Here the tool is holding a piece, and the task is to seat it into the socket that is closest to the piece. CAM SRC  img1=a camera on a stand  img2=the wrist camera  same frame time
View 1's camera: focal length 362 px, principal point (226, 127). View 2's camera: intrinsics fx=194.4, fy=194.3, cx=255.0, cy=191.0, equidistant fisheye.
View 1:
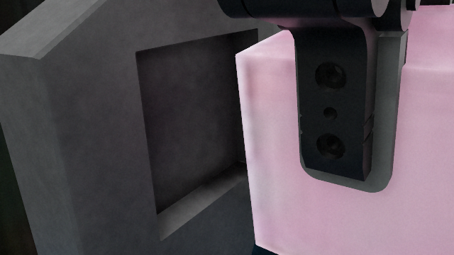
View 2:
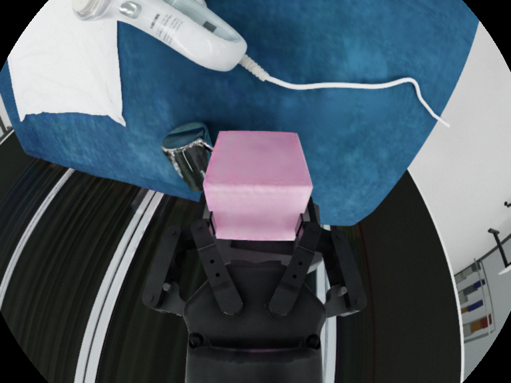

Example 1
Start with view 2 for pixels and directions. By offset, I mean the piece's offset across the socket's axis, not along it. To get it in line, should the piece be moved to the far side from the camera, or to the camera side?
To the far side from the camera, 4.3 mm.
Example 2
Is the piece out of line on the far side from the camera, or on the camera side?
On the camera side, 4.3 mm.
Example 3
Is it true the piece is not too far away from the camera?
Yes
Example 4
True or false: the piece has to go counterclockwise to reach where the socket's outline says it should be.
False.
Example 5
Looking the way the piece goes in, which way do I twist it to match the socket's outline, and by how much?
Clockwise, 7°
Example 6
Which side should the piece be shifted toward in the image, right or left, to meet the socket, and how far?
Right, 11.0 mm
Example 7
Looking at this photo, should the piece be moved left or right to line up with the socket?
It should be moved right.
